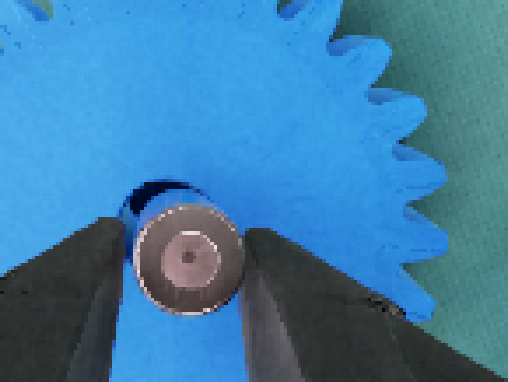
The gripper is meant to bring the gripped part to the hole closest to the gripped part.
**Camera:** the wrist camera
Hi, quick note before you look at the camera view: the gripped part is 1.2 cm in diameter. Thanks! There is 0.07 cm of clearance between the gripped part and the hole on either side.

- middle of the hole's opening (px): [167, 228]
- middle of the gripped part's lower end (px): [179, 231]
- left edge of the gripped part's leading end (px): [136, 231]
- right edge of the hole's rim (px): [214, 228]
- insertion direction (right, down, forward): [-0.01, -0.15, 0.99]
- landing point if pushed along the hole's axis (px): [178, 227]

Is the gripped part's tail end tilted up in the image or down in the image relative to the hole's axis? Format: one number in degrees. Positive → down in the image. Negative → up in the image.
-5

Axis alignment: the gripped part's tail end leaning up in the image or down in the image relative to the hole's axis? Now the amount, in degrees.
5° up

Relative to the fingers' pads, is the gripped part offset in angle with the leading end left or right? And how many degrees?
2° left
